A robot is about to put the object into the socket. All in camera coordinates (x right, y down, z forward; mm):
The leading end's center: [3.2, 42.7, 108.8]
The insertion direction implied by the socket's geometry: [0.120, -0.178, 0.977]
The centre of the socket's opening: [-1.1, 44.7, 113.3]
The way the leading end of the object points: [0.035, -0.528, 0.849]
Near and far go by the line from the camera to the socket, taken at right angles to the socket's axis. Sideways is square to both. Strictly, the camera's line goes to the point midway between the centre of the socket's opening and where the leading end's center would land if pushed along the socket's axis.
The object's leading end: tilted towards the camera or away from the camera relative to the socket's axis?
towards
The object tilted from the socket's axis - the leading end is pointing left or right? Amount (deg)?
left, 8 degrees
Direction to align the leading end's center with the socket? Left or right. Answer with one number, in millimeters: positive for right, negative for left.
-4.3
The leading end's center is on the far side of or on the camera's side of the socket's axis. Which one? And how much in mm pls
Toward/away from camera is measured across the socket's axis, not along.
camera's side, 3.6 mm
